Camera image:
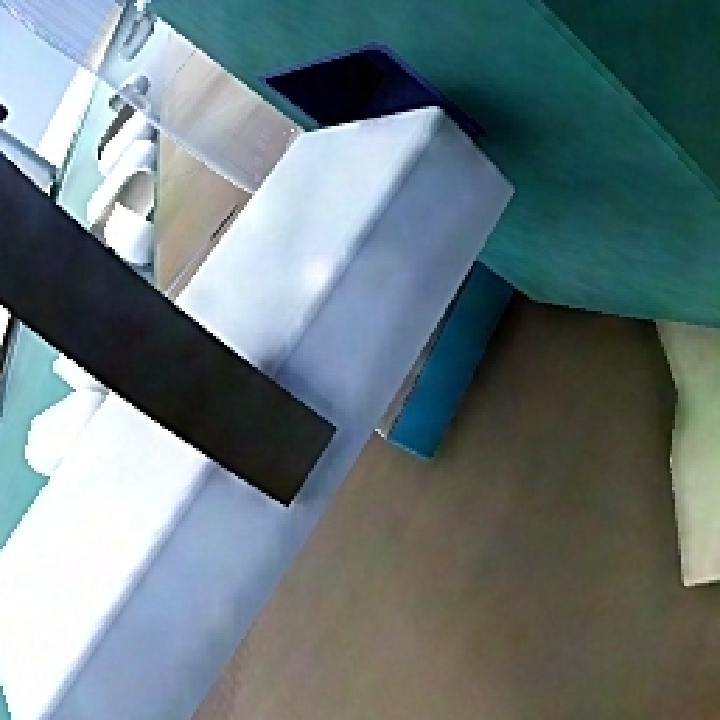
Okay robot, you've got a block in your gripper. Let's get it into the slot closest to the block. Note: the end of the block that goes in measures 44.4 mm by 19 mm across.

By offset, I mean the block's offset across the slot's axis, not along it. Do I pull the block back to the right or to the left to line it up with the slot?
left
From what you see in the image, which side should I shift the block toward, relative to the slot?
The left
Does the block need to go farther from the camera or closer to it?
Farther from the camera, by 11 mm.
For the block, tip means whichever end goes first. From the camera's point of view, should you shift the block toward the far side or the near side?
The far side
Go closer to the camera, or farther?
Farther.
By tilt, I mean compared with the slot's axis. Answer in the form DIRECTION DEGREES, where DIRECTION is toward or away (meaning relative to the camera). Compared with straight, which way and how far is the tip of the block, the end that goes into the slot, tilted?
away 7
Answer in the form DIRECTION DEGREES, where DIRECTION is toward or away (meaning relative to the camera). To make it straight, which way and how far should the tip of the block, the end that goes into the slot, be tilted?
toward 7
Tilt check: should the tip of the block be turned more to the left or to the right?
left
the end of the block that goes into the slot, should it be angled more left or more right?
left
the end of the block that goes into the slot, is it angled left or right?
right
